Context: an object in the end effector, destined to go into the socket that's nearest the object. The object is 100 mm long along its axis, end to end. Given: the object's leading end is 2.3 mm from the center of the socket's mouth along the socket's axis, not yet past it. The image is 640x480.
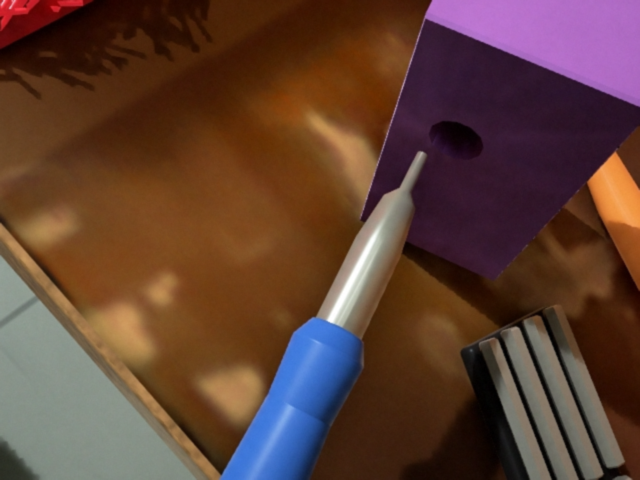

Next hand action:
Tilt the object's rear end 10° toward the viewer, pivoting on its leading end. Move the object 3.3 mm to the right and 2.7 mm toward the viewer. Then slide it straight in.
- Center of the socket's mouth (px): (455, 140)
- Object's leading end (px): (422, 154)
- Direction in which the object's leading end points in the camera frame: [0.44, -0.86, 0.25]
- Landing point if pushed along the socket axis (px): (428, 142)
